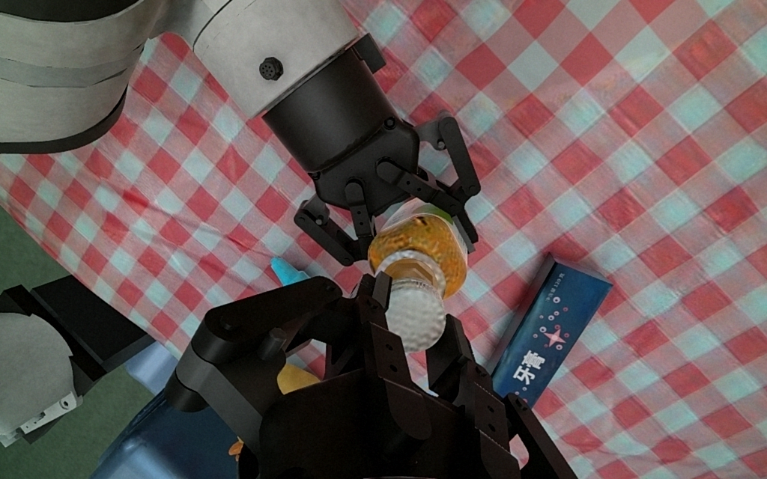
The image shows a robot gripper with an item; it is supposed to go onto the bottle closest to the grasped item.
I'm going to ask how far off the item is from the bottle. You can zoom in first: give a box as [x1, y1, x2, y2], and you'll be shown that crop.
[340, 250, 470, 380]
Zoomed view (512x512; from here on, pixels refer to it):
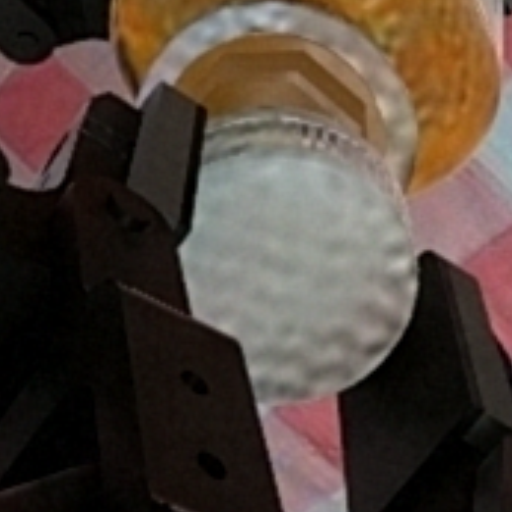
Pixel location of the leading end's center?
(270, 233)
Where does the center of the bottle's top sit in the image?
(263, 167)
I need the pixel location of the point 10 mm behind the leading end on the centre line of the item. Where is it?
(271, 269)
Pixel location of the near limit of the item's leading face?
(310, 110)
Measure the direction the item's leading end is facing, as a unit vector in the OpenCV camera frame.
[0.05, -0.27, 0.96]
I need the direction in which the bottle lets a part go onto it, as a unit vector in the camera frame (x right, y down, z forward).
[0.19, -0.26, 0.95]
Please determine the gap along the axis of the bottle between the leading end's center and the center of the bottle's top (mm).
17.3
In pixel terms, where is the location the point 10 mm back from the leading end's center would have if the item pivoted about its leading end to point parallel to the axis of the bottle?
(260, 268)
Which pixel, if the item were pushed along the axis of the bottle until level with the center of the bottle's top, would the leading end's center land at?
(287, 179)
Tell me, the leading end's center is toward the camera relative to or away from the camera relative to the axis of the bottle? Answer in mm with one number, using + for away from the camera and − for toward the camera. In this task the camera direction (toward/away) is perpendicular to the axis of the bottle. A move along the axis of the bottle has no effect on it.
+0.6
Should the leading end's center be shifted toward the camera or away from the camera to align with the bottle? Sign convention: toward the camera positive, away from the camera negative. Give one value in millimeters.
+0.6
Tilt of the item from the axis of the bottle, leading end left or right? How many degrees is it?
8° left
